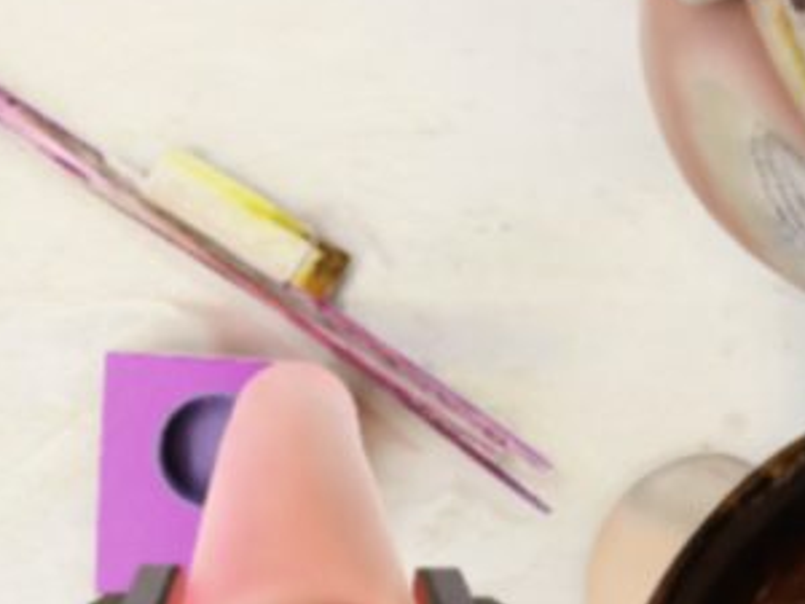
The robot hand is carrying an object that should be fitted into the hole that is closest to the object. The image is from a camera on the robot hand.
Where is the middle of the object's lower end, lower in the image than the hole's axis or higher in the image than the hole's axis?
higher
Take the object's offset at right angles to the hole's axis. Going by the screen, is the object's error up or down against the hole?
The error is up on the screen.
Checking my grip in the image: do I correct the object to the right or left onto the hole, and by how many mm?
Left, 25.3 mm
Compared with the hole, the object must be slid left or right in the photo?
Left
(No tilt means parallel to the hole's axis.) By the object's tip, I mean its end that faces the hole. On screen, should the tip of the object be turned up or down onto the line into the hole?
down
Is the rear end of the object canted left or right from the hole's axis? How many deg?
0.3° left
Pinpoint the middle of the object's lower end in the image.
(295, 420)
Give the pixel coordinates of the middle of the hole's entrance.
(216, 452)
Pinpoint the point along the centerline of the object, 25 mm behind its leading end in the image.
(296, 438)
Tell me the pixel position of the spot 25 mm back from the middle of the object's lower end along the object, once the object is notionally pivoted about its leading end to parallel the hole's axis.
(296, 431)
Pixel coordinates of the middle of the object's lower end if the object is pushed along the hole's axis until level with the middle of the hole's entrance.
(293, 412)
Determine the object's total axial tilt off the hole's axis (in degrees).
5.1
